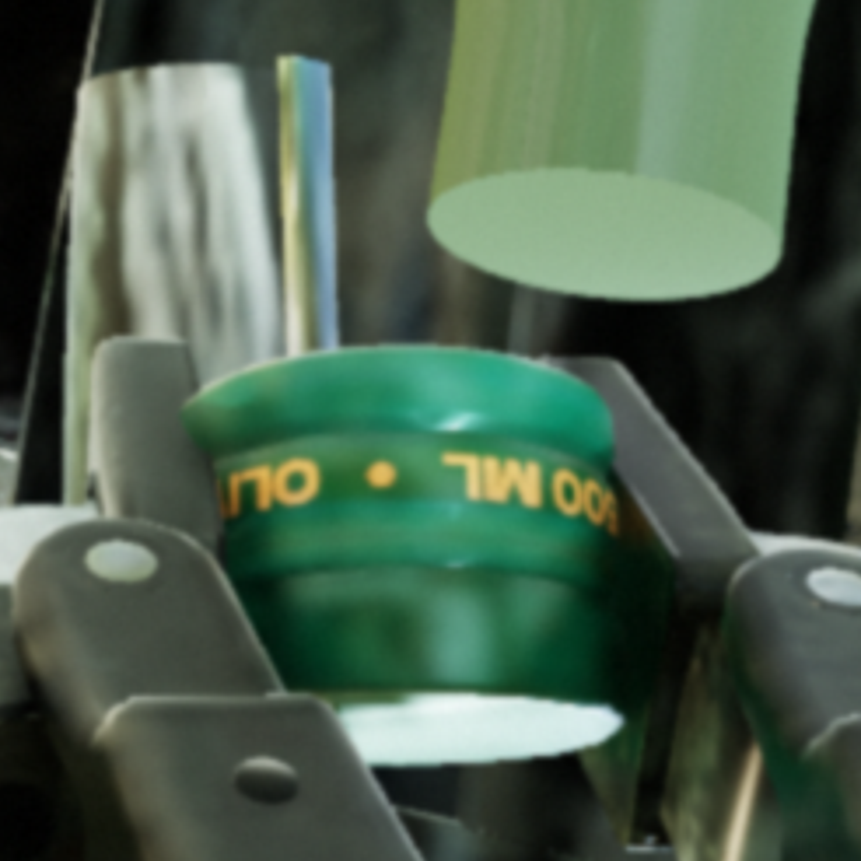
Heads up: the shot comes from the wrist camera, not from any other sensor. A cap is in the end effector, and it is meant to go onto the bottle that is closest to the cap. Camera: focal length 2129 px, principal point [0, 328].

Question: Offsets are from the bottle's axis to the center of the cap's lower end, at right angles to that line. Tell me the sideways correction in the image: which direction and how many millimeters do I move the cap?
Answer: Right, 13.2 mm
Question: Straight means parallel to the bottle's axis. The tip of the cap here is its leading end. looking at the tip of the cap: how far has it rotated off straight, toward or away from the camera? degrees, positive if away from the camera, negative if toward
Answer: +2°
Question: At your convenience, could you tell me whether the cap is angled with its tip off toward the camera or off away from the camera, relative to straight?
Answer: Away
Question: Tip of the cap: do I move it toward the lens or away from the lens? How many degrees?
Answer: Toward the lens, 2°
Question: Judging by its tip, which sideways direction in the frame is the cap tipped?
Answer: Left
